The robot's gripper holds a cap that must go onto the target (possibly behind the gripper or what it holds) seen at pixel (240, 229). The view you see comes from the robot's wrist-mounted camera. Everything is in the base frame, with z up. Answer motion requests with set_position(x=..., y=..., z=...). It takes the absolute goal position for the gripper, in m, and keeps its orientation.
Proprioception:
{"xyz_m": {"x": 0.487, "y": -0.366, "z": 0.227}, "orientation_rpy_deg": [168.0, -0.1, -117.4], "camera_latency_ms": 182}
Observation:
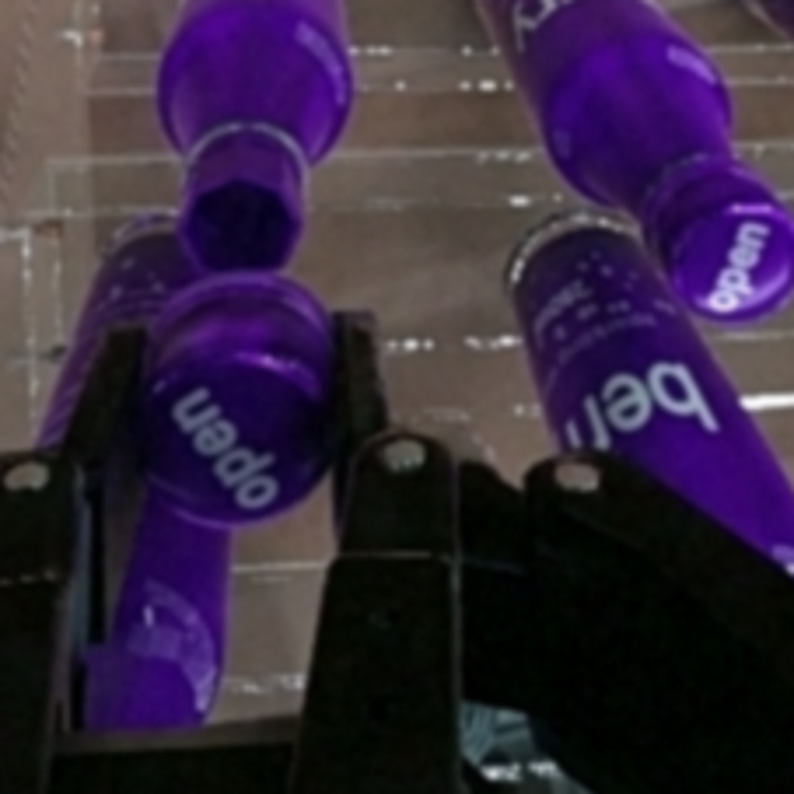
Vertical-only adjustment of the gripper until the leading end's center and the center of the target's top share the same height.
set_position(x=0.487, y=-0.366, z=0.186)

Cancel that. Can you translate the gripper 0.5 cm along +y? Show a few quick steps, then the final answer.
Now at {"x": 0.487, "y": -0.366, "z": 0.227}
Move by {"x": 0.000, "y": 0.005, "z": 0.000}
x: 0.487 + 0.000 = 0.487
y: -0.366 + 0.005 = -0.361
z: 0.227 + 0.000 = 0.227
=> set_position(x=0.487, y=-0.361, z=0.227)

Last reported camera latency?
182 ms
